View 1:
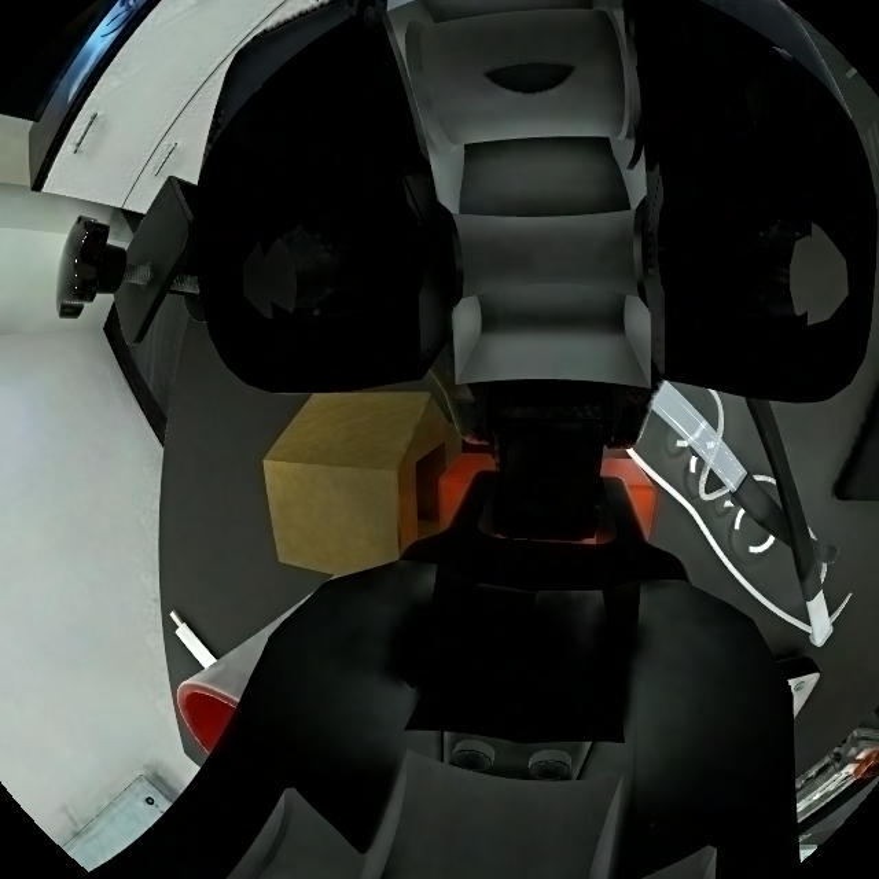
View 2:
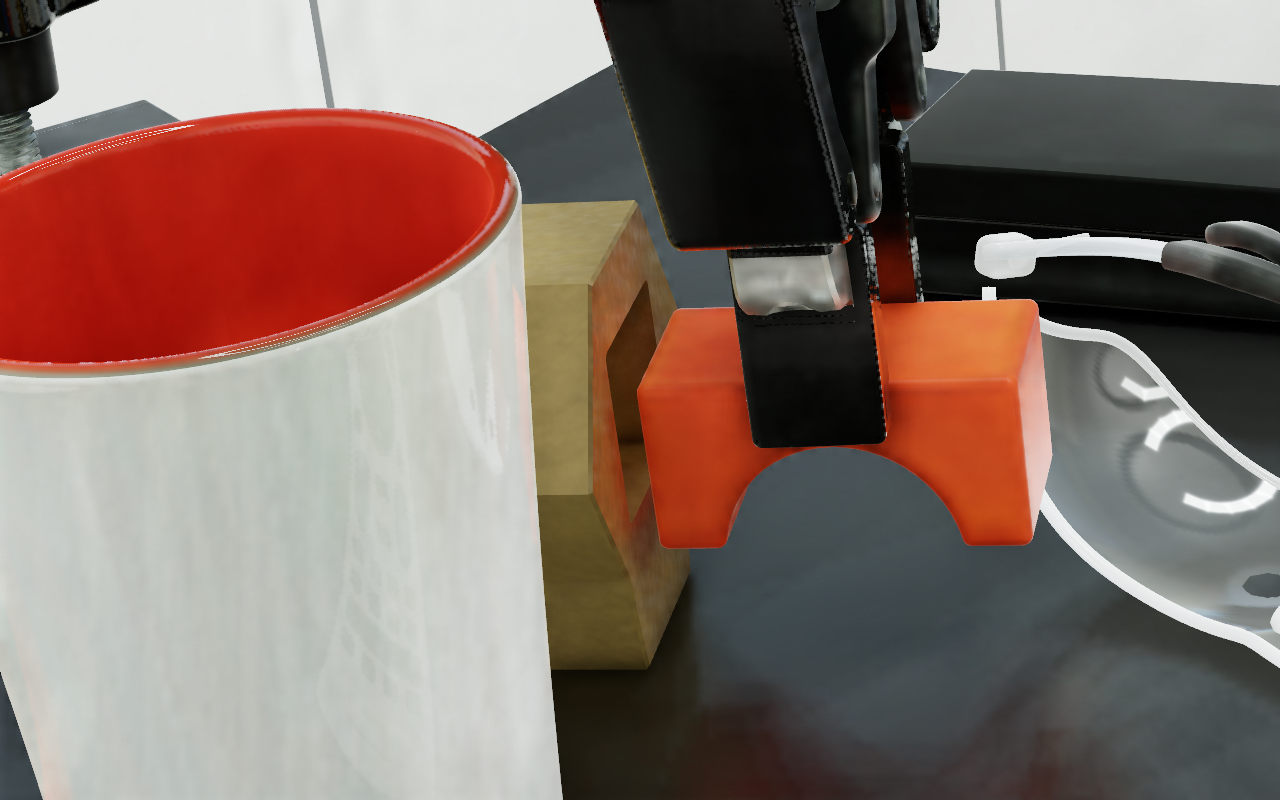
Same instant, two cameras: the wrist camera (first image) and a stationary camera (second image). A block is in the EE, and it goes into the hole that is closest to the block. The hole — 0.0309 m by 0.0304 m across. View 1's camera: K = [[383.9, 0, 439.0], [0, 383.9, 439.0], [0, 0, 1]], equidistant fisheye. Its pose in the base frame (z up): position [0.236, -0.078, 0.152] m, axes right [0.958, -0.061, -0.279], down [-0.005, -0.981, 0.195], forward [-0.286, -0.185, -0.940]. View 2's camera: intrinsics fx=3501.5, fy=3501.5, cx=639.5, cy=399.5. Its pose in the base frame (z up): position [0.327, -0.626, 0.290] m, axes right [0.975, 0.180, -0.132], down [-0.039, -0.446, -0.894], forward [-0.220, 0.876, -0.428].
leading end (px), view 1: (451, 506)
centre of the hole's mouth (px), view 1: (433, 496)
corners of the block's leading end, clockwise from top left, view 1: (461, 451), (461, 527), (439, 568), (436, 478)
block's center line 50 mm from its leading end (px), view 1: (606, 515)
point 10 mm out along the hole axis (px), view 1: (463, 499)
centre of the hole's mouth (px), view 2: (638, 400)
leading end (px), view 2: (665, 427)
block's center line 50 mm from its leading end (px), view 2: (967, 422)
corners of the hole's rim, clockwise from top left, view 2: (646, 277), (670, 441), (630, 526), (605, 355)
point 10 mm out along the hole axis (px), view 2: (697, 398)
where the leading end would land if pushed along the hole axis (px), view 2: (635, 428)
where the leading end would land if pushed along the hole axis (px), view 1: (436, 505)
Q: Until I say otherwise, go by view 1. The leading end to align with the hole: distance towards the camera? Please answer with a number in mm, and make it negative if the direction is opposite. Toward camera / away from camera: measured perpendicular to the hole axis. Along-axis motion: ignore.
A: 4
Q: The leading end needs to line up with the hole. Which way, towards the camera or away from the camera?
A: towards
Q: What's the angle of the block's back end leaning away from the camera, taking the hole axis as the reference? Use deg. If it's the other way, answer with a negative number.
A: 0
